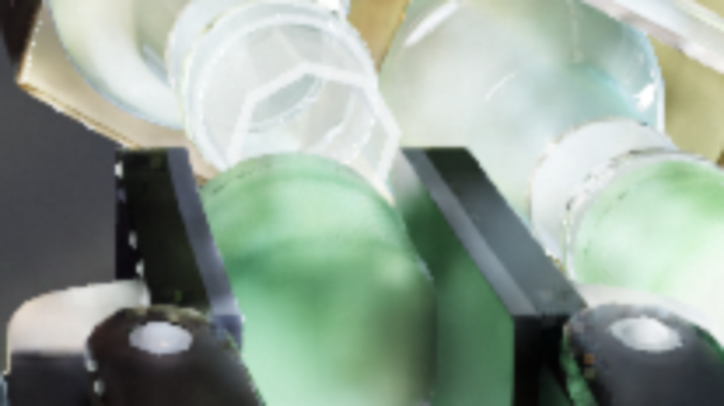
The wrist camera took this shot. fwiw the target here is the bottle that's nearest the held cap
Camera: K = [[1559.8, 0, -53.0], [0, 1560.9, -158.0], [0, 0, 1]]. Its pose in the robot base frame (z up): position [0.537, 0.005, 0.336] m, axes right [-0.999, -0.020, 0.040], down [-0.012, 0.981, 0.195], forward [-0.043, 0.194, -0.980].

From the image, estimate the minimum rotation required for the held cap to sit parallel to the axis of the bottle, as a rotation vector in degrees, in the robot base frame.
[2, -4, 0]
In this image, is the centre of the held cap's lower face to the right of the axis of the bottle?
No
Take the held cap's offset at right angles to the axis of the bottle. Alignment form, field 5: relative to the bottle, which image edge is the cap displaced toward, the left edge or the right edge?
Left edge
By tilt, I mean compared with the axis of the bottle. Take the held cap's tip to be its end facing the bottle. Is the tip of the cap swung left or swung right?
It's swung right.
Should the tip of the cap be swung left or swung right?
It should be swung left.
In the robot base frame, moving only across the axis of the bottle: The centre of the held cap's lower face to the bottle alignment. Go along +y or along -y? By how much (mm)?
6.6 mm -y
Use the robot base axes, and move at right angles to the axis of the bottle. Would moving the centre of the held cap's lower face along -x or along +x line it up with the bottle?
-x
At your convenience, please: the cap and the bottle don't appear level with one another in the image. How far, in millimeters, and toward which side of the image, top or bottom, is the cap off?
Toward the bottom, 6.4 mm
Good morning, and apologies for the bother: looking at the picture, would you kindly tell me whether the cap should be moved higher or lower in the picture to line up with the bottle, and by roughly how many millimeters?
Higher, by 6.4 mm
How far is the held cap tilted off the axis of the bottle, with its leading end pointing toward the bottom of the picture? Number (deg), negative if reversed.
-2
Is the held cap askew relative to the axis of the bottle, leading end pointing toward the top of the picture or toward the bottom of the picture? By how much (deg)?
2° up
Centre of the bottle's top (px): [313, 144]
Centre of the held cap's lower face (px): [285, 257]
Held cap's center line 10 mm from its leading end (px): [303, 304]
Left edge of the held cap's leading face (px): [170, 255]
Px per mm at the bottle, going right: 8.4
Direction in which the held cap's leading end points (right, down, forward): [0.03, -0.23, 0.97]
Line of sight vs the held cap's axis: 30°
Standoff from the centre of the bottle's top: 15.6 mm
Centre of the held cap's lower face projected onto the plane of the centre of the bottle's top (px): [252, 197]
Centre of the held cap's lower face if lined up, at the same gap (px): [352, 200]
